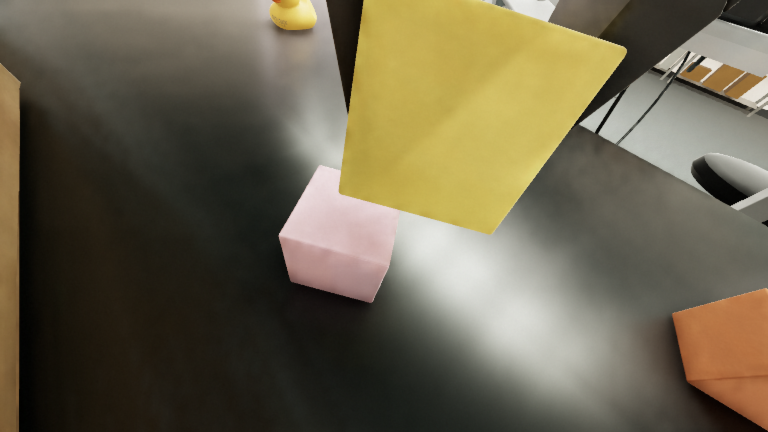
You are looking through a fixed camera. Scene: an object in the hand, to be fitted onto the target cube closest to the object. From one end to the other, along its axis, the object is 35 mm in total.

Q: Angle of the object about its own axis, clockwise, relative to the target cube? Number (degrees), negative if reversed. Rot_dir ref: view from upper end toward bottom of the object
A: -1.1
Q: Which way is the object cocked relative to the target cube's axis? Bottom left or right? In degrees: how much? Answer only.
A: left, 0.9°
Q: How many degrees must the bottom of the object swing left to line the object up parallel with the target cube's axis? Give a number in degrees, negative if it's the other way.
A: -0.9
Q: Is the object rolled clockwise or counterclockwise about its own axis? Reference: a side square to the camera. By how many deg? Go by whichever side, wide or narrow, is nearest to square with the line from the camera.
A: counterclockwise, 8.9°
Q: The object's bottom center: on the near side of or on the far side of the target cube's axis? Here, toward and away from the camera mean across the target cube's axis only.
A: near side
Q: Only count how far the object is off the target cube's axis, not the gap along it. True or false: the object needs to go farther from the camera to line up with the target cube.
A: True
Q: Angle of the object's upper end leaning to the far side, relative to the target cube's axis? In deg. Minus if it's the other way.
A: +10.8
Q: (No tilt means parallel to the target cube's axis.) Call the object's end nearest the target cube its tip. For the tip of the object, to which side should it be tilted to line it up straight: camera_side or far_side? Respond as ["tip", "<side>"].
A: ["tip", "far_side"]
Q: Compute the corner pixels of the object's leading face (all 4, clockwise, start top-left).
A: [366, 135], [469, 164], [492, 237], [336, 195]
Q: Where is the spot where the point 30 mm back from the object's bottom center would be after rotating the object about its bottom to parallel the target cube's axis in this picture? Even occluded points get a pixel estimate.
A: [467, 51]
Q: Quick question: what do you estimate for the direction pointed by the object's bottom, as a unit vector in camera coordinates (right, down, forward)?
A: [-0.23, 0.74, 0.64]
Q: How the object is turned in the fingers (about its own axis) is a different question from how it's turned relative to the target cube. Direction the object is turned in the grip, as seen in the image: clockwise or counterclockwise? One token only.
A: counterclockwise
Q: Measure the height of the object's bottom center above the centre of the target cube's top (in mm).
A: 22.2 mm
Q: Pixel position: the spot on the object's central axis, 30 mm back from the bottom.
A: [467, 45]
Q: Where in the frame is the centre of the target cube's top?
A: [349, 208]
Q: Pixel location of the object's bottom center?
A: [417, 176]
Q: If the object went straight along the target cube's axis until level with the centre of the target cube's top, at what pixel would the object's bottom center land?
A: [398, 224]
